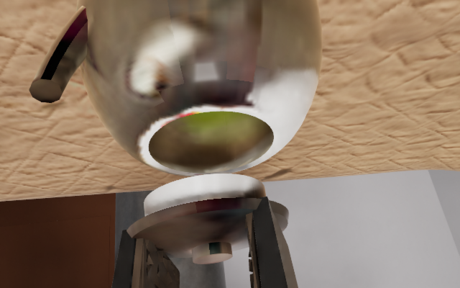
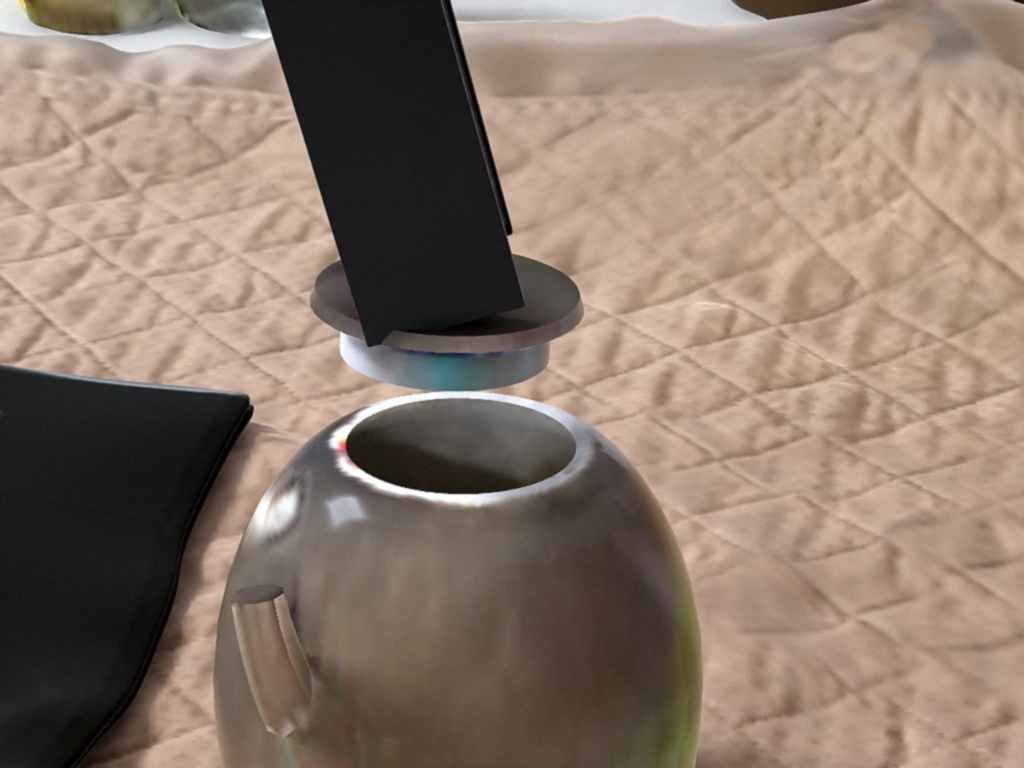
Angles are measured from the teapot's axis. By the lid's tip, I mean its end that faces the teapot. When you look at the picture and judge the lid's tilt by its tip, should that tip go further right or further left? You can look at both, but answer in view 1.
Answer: The tip should go further right.
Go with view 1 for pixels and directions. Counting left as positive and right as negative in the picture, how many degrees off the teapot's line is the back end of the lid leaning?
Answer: -2°
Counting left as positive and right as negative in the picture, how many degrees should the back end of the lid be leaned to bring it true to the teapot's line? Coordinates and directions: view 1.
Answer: 2°
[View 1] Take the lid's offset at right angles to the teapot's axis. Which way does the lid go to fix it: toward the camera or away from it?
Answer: Away from the camera, 2.1 mm.
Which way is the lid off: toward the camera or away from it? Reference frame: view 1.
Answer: Toward the camera, 2.1 mm.
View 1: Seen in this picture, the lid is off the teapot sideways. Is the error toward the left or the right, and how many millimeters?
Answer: Toward the left, 3.6 mm
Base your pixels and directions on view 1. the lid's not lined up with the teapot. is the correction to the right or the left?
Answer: to the right
